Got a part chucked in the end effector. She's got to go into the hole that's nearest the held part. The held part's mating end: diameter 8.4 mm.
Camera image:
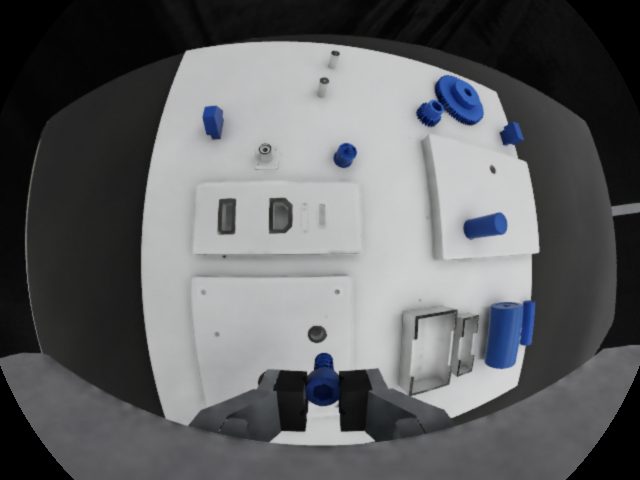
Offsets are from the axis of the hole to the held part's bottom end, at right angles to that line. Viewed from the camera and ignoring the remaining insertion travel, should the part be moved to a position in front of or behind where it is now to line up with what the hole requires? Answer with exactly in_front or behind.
behind

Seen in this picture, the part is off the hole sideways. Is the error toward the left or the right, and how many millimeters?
Toward the left, 2 mm

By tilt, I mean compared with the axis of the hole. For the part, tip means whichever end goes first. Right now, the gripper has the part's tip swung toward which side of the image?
Right

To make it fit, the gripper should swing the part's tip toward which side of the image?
Left

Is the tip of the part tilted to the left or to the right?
The tip is tilted to the right.
